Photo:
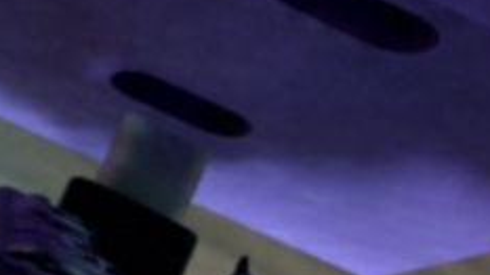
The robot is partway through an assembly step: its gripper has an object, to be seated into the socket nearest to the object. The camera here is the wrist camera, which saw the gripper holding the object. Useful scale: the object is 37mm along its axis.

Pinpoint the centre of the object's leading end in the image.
x=169, y=134
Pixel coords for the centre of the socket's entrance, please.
x=181, y=104
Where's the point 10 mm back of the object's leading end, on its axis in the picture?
x=119, y=243
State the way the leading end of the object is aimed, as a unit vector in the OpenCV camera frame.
[0.41, -0.88, 0.24]
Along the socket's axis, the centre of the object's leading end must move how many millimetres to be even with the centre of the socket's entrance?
3.7 mm
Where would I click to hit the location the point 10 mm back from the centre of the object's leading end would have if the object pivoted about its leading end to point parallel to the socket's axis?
x=131, y=244
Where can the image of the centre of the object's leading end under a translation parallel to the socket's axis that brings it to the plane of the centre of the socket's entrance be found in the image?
x=182, y=95
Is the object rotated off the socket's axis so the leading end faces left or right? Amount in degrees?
6 degrees right
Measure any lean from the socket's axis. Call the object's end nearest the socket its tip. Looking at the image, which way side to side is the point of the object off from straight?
Right
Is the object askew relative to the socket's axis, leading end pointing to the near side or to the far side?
near side
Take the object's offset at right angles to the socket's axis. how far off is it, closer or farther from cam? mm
closer, 2.3 mm
